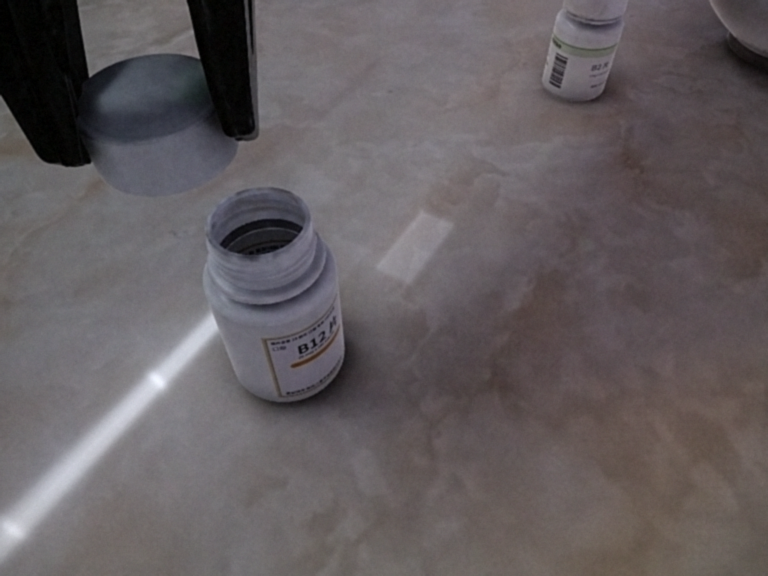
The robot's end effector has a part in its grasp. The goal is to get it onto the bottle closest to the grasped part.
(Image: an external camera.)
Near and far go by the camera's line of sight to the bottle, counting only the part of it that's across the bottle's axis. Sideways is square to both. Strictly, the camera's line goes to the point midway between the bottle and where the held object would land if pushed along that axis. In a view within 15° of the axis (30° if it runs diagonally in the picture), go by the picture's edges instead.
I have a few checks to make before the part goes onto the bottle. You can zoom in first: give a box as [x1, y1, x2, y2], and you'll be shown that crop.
[0, 0, 370, 370]
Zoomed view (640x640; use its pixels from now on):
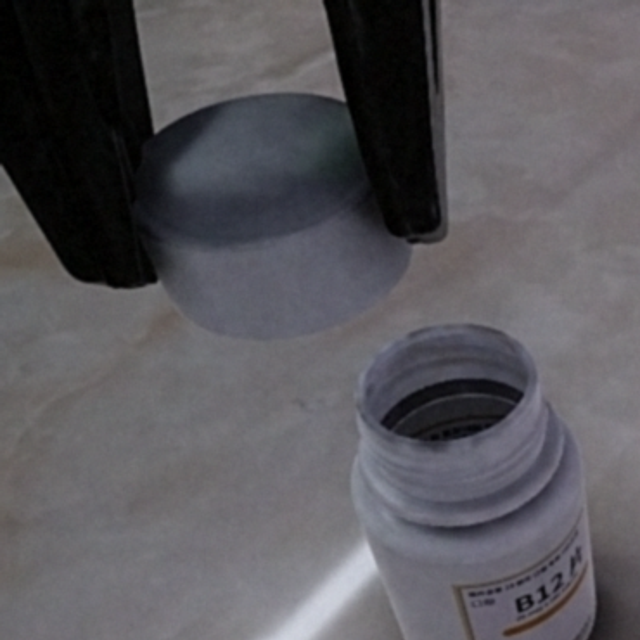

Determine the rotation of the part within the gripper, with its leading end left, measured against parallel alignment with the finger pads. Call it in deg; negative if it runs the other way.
0
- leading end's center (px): (292, 256)
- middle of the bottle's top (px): (446, 380)
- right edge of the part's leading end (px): (412, 228)
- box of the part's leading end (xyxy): [165, 183, 415, 342]
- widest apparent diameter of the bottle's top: 183 px
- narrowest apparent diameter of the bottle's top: 121 px
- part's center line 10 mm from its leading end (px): (264, 184)
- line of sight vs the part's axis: 54°
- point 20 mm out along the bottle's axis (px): (417, 257)
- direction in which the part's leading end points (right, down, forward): [0.00, 0.60, 0.80]
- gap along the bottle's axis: 20.7 mm
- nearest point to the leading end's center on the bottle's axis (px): (416, 252)
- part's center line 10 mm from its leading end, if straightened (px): (265, 181)
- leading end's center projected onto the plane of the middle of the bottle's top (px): (337, 384)
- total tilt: 3°
